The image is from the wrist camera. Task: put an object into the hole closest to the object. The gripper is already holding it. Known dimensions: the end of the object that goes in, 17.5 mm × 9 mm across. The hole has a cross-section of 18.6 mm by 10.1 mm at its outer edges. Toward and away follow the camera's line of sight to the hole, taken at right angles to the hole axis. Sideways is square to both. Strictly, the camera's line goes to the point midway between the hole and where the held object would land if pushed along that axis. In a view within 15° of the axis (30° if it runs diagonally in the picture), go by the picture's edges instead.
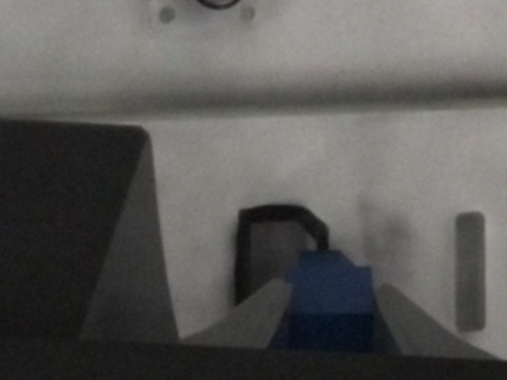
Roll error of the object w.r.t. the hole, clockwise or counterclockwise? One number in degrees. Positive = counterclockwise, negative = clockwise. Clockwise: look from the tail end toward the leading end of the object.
1

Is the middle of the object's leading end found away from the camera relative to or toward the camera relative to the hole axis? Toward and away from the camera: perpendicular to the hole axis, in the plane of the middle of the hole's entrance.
away

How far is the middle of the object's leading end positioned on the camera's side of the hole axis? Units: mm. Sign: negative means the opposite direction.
-6

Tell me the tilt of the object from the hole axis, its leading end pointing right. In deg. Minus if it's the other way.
13

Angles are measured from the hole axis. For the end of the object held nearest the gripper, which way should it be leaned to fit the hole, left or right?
right

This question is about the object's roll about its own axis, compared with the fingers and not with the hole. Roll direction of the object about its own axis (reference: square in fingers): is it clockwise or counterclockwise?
counterclockwise

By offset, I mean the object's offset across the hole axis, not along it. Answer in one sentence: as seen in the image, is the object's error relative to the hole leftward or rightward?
Its error is rightward.

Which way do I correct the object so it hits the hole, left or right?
left
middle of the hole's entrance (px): [283, 287]
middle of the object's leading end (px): [330, 312]
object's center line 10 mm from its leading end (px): [329, 344]
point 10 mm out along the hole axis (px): [296, 311]
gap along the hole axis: 2 mm
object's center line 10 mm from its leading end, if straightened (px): [346, 338]
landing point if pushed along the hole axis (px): [326, 306]
